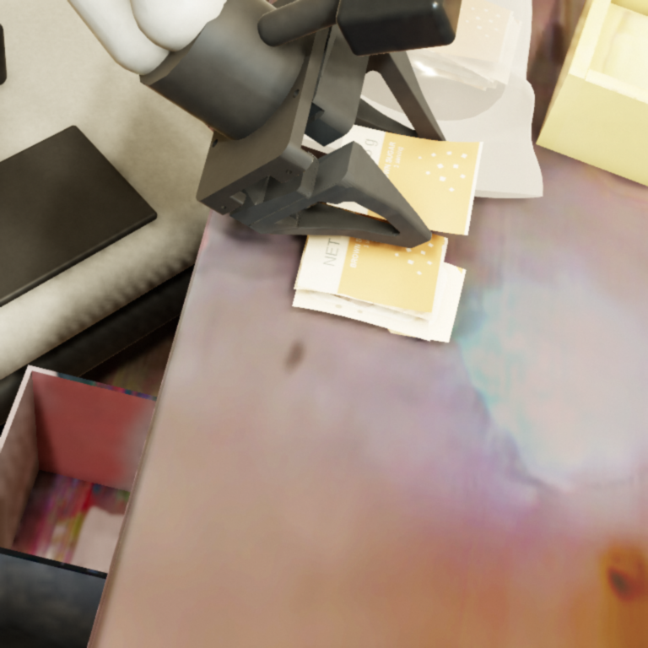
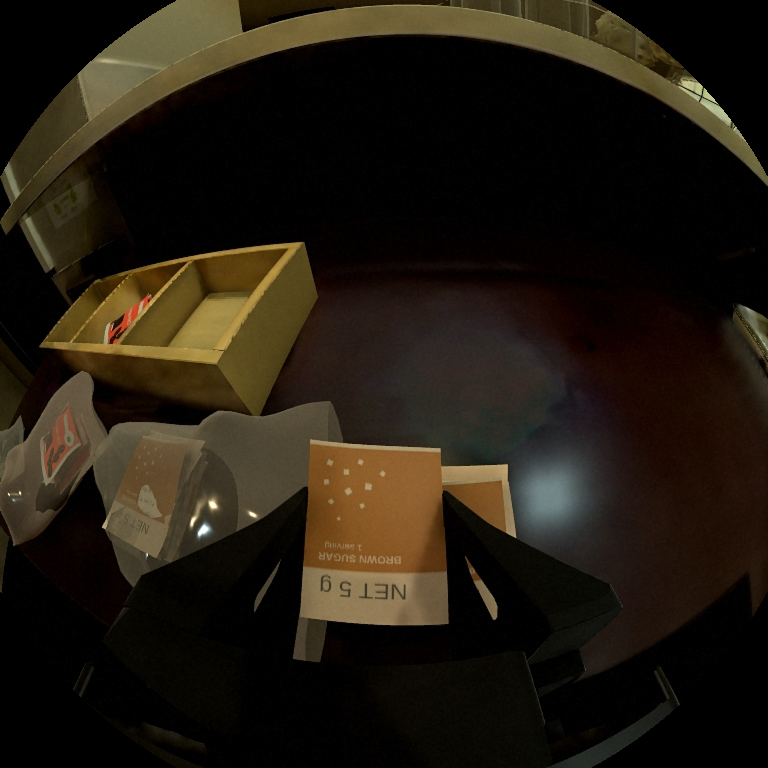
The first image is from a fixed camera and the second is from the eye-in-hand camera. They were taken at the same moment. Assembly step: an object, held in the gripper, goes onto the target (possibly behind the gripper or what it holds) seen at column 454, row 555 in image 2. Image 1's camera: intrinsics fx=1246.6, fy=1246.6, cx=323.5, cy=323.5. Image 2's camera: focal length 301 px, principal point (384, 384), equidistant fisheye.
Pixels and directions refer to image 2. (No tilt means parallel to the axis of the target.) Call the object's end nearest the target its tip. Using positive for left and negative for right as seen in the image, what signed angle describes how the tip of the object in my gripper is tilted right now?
5°
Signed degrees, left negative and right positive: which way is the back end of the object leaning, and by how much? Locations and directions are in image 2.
+5°
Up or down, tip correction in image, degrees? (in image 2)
Down 4°
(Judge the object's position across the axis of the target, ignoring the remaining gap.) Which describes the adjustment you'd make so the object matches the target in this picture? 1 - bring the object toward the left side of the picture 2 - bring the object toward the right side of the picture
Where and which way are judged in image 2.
2
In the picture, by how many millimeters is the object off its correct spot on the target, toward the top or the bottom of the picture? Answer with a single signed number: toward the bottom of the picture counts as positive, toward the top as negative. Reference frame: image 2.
-7.3 mm
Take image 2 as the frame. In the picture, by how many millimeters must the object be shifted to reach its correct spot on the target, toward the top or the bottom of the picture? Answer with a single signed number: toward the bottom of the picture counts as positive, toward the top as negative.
+7.3 mm
